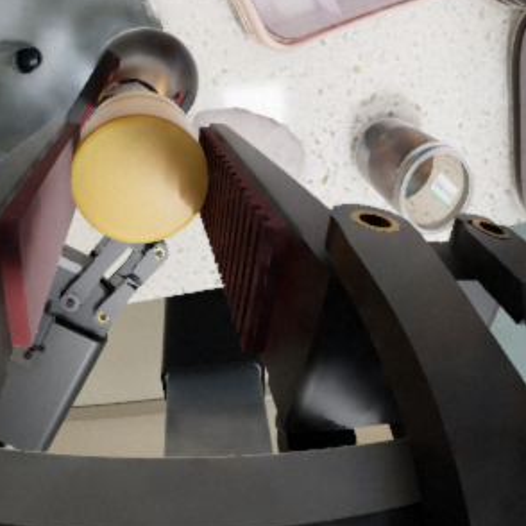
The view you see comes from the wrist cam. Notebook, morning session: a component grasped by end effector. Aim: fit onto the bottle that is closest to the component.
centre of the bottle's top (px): [123, 126]
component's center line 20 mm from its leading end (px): [138, 166]
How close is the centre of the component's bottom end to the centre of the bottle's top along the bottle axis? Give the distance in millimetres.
Can't tell exactly from nearly end-on: probably 35 to 54 mm. A side view would settle it.
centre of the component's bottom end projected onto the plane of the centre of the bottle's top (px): [146, 116]
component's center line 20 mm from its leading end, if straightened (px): [133, 162]
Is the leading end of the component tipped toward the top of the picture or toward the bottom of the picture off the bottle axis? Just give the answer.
up
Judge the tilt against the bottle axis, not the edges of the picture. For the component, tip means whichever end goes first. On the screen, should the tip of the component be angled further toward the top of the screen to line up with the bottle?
No
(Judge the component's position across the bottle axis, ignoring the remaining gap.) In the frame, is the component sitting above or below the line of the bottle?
Above
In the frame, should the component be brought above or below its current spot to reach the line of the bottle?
Below
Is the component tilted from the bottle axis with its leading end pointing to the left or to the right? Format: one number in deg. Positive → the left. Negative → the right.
+4
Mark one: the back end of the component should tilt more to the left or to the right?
left
